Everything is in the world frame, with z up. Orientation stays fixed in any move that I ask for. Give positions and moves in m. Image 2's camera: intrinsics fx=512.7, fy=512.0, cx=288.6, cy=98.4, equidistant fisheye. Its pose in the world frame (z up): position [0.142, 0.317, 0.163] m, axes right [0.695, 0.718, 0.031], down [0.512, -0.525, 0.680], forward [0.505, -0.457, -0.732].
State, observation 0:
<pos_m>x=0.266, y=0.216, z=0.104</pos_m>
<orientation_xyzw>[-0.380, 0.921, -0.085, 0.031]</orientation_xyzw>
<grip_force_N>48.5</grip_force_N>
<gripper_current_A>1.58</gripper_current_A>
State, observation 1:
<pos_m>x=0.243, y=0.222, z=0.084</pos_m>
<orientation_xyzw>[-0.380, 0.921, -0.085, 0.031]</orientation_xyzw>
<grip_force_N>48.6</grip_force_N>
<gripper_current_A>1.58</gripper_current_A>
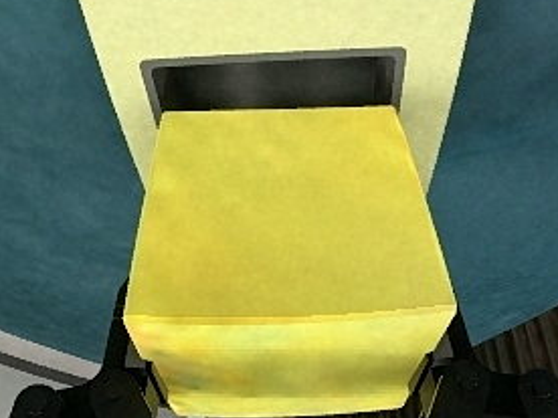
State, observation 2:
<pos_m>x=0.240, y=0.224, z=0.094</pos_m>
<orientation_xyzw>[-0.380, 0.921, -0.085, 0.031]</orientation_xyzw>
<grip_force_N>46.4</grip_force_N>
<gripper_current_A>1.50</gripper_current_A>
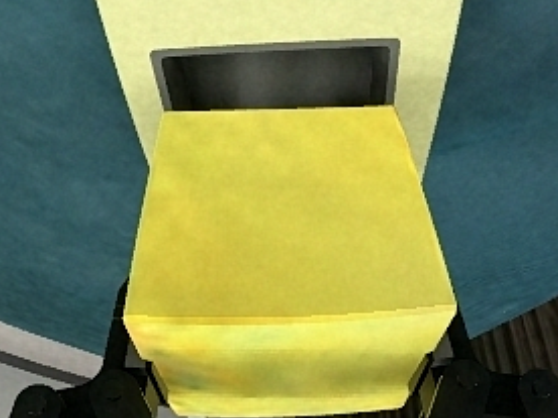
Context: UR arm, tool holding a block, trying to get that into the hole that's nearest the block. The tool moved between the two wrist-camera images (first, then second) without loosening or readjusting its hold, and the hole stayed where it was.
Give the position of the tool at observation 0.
x=0.266, y=0.216, z=0.104

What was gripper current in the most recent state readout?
1.50 A

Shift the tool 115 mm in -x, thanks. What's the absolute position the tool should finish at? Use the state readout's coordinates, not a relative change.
x=0.125, y=0.224, z=0.094
